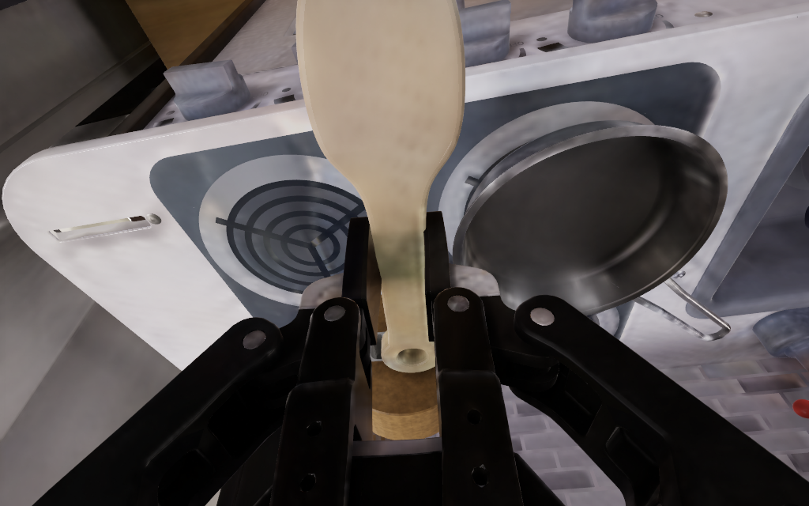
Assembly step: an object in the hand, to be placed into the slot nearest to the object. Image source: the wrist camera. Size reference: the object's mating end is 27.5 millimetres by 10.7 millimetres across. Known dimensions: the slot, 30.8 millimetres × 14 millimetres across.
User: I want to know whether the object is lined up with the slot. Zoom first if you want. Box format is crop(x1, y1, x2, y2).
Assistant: crop(260, 170, 550, 460)
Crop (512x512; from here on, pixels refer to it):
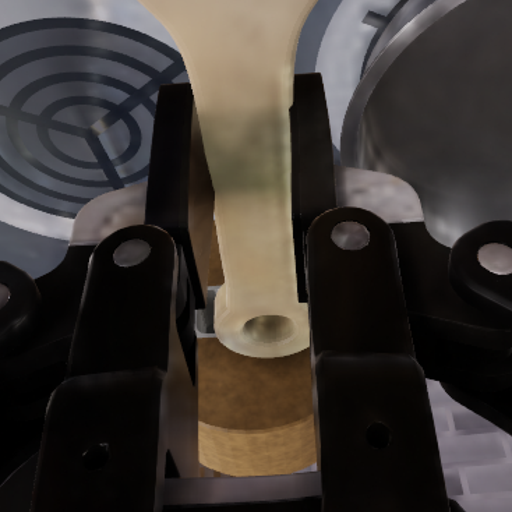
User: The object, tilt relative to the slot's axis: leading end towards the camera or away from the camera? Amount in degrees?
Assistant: towards, 3.4°
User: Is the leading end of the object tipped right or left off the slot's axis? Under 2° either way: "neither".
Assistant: neither
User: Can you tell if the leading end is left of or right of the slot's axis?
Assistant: right
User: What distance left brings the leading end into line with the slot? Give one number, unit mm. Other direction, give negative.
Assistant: 4
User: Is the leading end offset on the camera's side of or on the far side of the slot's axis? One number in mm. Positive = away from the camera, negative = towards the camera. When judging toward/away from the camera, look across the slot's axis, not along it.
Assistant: -12
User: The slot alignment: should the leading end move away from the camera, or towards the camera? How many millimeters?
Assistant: away, 12 mm
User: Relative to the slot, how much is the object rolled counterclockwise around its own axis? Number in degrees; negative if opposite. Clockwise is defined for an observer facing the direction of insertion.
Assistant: 0.7
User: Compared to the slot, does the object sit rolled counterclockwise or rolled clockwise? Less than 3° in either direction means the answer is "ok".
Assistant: ok
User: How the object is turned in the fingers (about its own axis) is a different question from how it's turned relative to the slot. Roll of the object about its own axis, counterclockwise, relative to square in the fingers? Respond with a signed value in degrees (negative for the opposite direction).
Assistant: 0.4
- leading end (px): (271, 343)
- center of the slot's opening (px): (251, 308)
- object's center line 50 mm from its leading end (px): (258, 217)
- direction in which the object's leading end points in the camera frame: [0.07, 0.74, 0.67]
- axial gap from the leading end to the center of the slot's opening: 1 mm
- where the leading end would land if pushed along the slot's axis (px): (271, 344)
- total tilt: 3.4°
